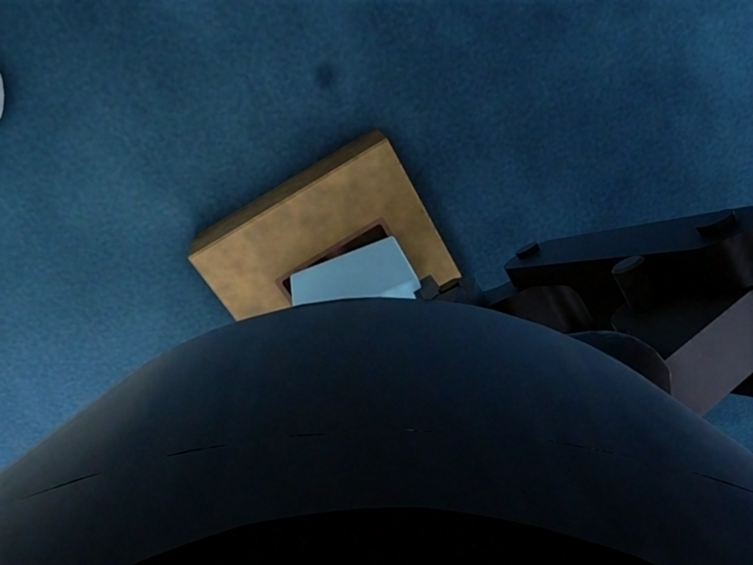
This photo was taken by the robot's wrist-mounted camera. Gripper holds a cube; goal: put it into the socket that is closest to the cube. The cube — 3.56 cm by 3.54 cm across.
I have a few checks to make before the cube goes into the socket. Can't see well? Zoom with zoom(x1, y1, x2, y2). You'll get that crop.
zoom(220, 190, 510, 480)
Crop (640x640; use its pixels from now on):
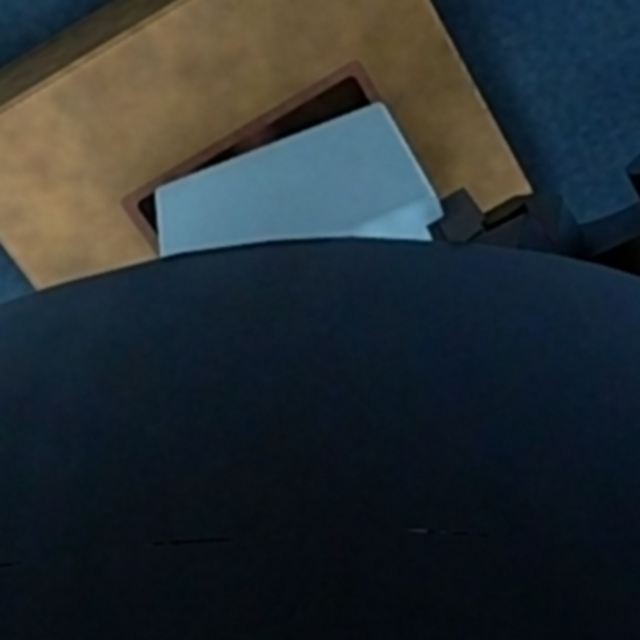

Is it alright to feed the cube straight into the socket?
Not yet. Turn the cube 10° anticlockwise, as seen from its rear end. Then slide it straight in.

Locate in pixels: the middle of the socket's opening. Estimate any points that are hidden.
(305, 235)

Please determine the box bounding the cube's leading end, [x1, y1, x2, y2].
[153, 98, 452, 381]

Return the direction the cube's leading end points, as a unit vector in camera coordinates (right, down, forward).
[-0.16, -0.39, 0.91]

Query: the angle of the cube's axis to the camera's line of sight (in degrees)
26

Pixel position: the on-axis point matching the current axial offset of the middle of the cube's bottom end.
(309, 245)

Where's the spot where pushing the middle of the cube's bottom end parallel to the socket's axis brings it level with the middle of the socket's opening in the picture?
(304, 234)

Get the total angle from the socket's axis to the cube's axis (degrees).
1
